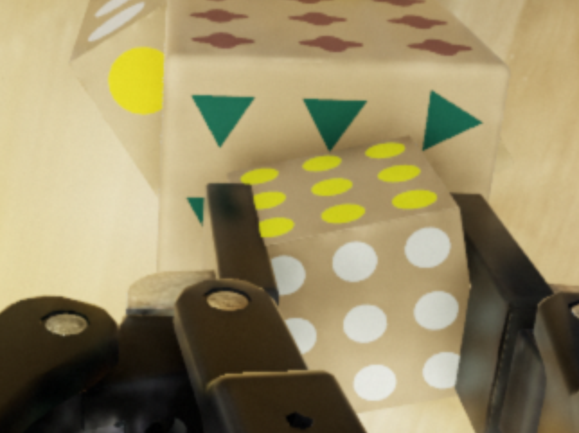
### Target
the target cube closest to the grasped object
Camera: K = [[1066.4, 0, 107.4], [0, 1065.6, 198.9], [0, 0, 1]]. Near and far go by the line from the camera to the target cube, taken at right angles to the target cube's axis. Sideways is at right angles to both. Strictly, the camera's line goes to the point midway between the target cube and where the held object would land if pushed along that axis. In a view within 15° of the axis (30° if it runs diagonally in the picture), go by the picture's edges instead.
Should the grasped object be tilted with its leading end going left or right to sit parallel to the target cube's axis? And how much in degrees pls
Right, 1°
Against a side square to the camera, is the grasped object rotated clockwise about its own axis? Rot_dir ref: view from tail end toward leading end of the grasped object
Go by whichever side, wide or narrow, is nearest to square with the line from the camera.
Yes
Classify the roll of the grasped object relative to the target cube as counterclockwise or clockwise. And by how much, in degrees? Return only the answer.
Counterclockwise, 14°
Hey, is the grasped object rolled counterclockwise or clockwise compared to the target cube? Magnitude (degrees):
Counterclockwise, 14°
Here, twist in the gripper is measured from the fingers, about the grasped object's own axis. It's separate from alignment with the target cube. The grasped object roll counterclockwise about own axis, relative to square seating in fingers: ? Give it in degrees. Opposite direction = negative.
14
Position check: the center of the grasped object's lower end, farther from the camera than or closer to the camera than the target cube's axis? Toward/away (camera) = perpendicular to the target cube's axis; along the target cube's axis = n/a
Farther
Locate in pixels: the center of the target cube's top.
(322, 218)
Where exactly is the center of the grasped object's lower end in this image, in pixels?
(331, 235)
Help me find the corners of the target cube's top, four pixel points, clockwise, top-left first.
(167, 55), (514, 66), (463, 365), (154, 351)
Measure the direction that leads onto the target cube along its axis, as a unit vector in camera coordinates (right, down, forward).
[0.06, -0.39, 0.92]
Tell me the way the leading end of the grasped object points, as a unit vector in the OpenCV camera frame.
[0.04, -0.38, 0.92]
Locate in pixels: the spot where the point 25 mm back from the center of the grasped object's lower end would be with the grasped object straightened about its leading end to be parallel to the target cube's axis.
(355, 308)
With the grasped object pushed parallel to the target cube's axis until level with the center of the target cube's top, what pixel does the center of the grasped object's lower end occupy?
(329, 230)
